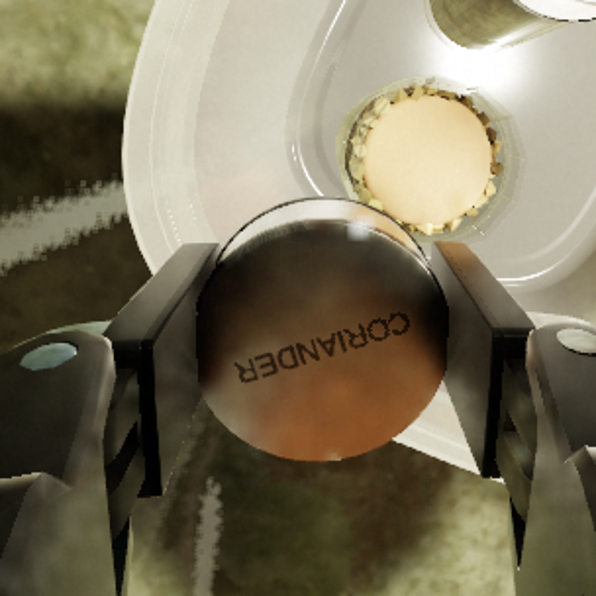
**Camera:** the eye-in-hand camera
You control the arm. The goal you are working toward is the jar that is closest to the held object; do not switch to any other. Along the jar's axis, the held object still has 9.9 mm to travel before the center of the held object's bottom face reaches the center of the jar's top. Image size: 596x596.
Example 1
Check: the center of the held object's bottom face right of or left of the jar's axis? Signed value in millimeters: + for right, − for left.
-25

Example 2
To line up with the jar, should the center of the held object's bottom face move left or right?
Right

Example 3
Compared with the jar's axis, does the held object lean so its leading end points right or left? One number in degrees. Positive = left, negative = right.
0

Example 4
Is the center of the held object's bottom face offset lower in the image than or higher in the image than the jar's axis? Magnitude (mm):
Lower, 27 mm

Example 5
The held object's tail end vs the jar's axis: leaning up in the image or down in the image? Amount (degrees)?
Down, 3°

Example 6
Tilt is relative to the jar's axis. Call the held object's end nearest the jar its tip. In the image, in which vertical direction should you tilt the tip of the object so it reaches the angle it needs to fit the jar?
Down
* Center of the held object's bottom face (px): [322, 307]
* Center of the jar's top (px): [440, 166]
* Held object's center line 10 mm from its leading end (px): [322, 332]
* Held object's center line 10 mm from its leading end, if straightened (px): [322, 330]
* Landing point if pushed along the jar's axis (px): [323, 290]
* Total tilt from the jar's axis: 3°
